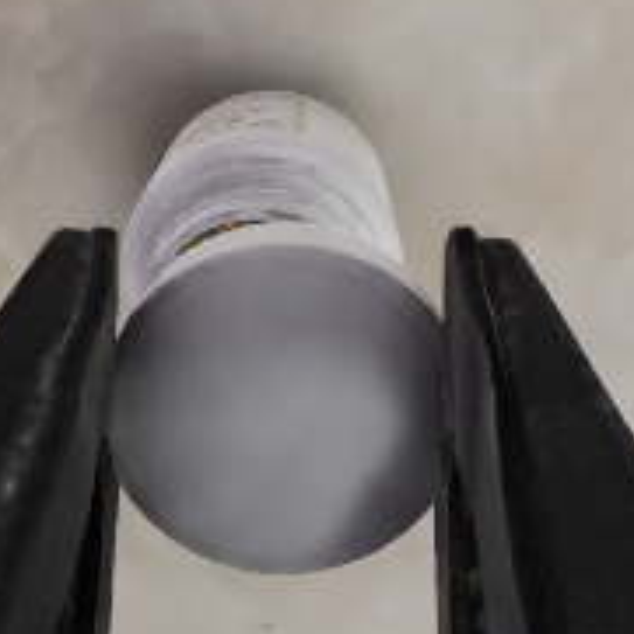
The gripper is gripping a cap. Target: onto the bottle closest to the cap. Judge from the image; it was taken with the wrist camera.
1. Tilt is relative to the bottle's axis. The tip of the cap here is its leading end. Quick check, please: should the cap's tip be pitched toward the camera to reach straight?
Yes
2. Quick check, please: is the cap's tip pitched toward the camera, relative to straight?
No
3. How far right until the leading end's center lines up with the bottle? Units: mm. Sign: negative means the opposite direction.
-3.5
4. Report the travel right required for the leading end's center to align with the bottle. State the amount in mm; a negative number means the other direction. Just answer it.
-3.5
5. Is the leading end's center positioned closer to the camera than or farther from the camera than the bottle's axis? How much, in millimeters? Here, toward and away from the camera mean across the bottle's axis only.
3.5 mm closer
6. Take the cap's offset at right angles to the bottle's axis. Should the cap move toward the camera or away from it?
away
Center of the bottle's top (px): (255, 314)
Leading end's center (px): (285, 378)
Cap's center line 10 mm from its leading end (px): (283, 407)
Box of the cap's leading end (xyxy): [119, 222, 451, 524]
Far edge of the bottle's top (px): (245, 414)
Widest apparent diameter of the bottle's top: 226 px
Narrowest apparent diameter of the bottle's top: 202 px
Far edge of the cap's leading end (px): (269, 524)
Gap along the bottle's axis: 27.4 mm
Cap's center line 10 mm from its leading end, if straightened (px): (282, 421)
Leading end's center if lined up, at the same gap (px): (241, 409)
